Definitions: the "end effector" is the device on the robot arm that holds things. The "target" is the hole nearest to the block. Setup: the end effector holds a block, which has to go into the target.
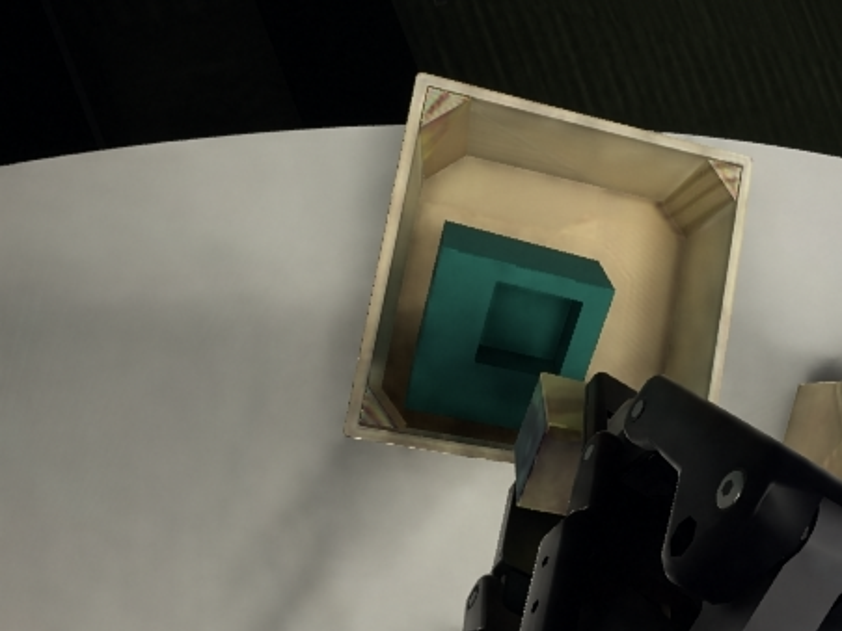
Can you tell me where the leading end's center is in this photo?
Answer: (571, 421)
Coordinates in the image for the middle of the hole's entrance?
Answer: (528, 332)
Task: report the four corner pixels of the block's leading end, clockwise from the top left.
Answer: (541, 370), (631, 392), (599, 467), (512, 448)
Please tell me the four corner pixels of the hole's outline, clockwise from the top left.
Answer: (496, 280), (583, 302), (558, 379), (473, 362)
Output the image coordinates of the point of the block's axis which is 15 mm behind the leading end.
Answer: (577, 449)
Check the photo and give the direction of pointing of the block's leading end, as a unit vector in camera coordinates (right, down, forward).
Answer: [-0.13, -0.48, 0.87]
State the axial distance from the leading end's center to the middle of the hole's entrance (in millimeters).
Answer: 45.5 mm
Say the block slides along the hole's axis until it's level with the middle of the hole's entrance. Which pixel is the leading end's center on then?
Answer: (554, 357)
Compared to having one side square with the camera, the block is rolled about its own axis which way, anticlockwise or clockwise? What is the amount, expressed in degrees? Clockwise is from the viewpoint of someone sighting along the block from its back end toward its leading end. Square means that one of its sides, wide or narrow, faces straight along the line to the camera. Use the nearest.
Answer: Clockwise, 29°
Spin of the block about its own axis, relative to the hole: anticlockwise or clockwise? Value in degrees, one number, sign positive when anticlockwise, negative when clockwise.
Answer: -2
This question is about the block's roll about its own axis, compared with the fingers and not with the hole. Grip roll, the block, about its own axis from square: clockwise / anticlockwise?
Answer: Anticlockwise
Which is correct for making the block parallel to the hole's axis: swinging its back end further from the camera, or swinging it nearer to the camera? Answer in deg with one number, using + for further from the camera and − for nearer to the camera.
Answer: -2
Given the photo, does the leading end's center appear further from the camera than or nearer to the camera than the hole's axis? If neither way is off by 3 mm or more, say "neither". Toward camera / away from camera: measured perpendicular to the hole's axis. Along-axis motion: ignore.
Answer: Further
